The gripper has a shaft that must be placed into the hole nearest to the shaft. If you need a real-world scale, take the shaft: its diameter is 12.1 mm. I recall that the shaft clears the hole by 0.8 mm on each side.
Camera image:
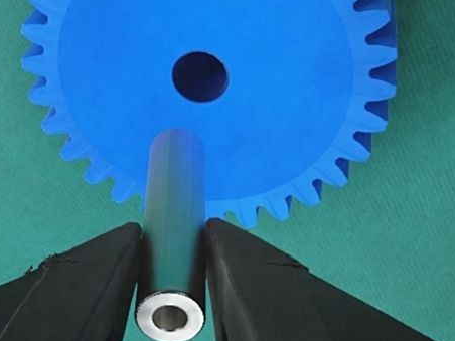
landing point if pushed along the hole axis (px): x=207, y=67
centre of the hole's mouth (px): x=200, y=77
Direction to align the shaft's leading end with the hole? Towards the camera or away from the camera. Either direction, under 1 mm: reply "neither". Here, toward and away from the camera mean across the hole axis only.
away
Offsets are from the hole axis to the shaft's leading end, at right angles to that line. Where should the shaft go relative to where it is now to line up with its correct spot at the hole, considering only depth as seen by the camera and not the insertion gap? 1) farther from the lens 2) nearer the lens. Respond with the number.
1
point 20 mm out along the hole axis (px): x=187, y=114
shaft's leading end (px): x=177, y=150
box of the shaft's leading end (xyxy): [150, 126, 205, 173]
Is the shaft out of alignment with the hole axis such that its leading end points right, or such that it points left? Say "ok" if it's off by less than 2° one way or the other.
left
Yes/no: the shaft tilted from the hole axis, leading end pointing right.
no
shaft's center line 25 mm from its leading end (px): x=174, y=218
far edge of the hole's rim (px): x=192, y=99
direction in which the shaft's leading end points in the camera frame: [0.08, -0.56, 0.82]
